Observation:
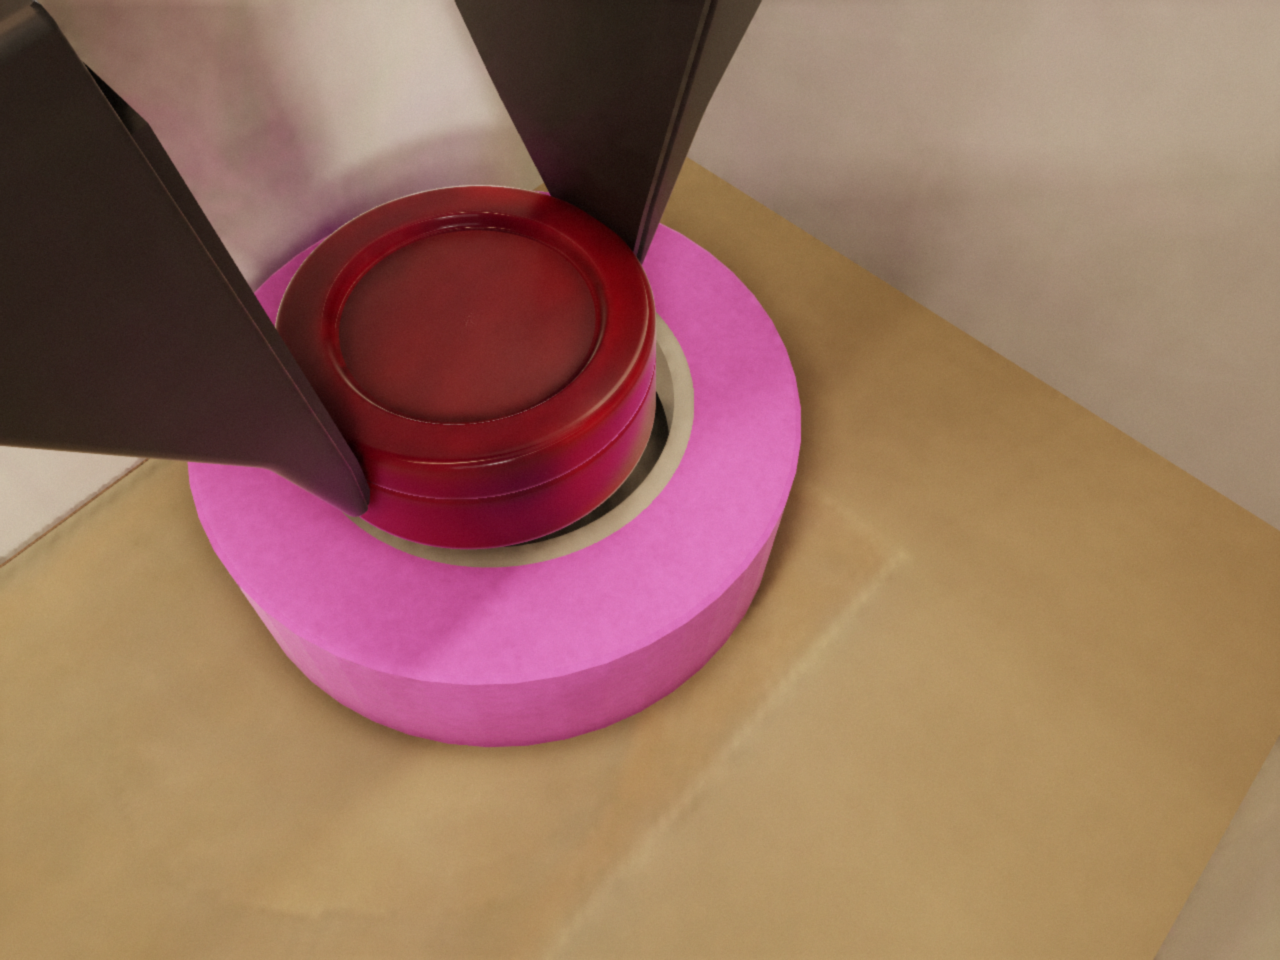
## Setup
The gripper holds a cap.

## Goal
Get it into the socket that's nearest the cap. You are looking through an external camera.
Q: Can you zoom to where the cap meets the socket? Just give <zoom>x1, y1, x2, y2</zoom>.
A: <zoom>200, 140, 850, 790</zoom>
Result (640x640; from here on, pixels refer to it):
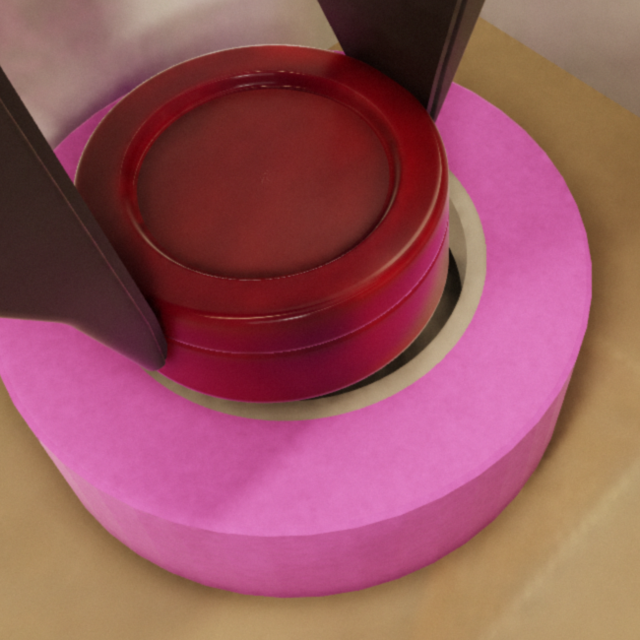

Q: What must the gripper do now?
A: Shift the cap 2.3 mm right and 2.0 mm away from the camera. Then slide it straight in.

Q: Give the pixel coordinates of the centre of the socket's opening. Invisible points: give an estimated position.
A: (296, 250)

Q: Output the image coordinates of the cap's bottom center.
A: (278, 255)

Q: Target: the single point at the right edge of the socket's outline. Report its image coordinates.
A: (463, 228)

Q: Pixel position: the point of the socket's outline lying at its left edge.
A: (120, 273)

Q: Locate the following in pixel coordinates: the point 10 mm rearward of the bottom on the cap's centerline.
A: (269, 205)

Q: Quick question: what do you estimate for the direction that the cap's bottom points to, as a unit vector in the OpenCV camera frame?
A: [-0.02, 0.54, 0.84]

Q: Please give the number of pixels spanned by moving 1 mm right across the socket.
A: 7.5

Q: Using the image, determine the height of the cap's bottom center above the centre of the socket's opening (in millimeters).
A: 2.0 mm

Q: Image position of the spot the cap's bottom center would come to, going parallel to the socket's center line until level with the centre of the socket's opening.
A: (280, 264)
